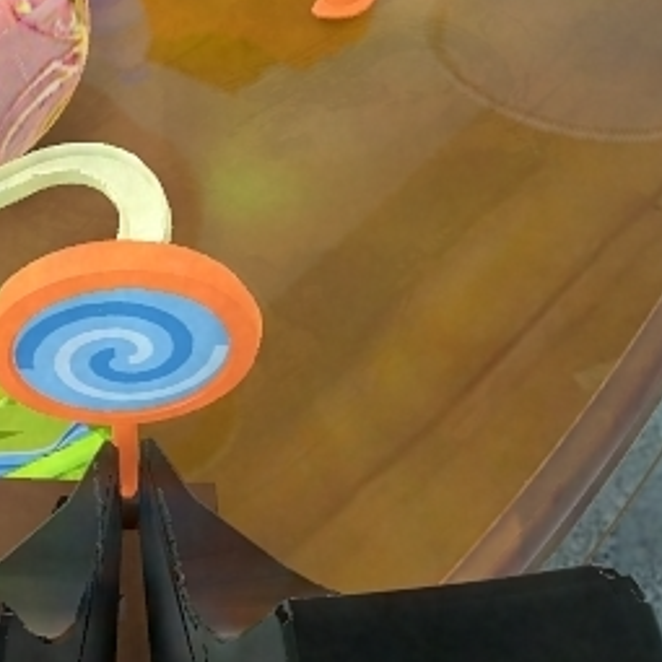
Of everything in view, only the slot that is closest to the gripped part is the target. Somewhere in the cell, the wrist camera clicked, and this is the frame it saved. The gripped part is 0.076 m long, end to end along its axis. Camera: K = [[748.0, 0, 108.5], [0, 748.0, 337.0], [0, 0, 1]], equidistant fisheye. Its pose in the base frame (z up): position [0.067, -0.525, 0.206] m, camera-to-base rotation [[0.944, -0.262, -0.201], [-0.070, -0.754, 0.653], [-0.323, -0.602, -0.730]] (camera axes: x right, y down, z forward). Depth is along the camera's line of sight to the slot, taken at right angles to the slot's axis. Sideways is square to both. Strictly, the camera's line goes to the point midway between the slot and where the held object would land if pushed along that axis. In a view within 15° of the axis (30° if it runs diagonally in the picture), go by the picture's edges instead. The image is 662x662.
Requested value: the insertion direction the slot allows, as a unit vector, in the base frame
[-0.46, 0.17, -0.87]
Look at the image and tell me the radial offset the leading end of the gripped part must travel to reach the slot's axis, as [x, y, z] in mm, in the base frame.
[-3.5, -4.3, 1.0]
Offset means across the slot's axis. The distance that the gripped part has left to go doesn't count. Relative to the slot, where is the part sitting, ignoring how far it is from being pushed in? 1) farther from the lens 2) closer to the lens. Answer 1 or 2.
1
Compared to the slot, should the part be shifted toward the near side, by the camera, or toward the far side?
Toward the near side, 5.6 mm.
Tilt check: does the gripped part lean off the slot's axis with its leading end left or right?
right
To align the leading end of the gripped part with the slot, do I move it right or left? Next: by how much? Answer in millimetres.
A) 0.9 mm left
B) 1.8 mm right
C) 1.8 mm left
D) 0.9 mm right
A
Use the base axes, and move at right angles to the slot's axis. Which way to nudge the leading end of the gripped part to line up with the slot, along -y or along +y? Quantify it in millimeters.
-y, 4.3 mm
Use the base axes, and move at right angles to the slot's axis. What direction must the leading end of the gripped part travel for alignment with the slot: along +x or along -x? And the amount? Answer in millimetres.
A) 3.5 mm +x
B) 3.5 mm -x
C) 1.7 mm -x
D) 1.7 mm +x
B
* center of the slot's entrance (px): (109, 512)
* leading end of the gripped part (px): (126, 489)
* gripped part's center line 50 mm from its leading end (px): (121, 359)
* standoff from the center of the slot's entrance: 2.7 mm
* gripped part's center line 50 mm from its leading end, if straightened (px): (187, 381)
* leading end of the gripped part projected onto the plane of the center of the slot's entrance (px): (124, 493)
